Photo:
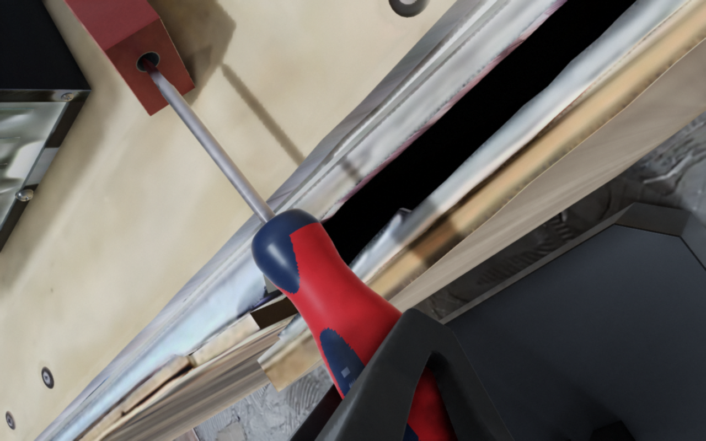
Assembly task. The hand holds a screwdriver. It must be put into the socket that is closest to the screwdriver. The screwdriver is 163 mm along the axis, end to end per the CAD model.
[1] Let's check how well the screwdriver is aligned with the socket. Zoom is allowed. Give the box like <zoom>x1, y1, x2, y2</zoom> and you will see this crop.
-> <zoom>100, 20, 200, 120</zoom>
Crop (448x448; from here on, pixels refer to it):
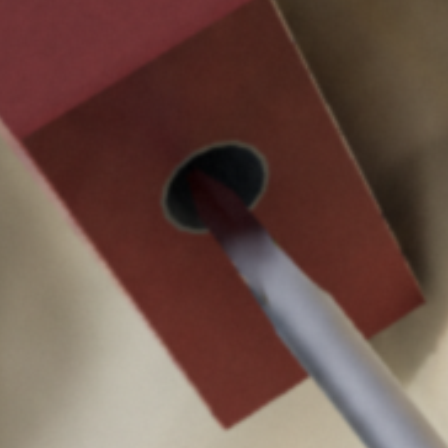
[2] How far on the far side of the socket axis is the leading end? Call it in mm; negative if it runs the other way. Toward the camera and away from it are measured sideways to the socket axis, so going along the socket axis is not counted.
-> -3.6
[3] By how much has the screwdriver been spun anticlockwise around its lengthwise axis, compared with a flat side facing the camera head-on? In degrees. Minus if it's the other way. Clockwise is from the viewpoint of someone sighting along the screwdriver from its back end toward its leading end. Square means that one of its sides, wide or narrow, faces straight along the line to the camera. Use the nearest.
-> 1
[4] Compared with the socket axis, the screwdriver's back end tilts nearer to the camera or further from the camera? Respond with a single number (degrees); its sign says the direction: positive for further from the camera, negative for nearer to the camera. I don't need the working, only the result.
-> 1
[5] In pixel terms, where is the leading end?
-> [193, 173]
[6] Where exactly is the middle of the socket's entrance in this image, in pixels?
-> [216, 187]
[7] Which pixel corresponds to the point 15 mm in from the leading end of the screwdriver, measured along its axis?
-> [304, 314]
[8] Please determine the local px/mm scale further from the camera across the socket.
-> 9.5
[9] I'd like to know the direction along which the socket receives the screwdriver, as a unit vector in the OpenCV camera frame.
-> [-0.62, -0.74, 0.27]
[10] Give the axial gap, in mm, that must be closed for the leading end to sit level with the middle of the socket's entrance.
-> 0.9 mm
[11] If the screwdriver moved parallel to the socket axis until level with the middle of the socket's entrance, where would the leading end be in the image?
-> [186, 165]
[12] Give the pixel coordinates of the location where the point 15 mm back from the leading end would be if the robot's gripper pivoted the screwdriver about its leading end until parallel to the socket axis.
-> [302, 313]
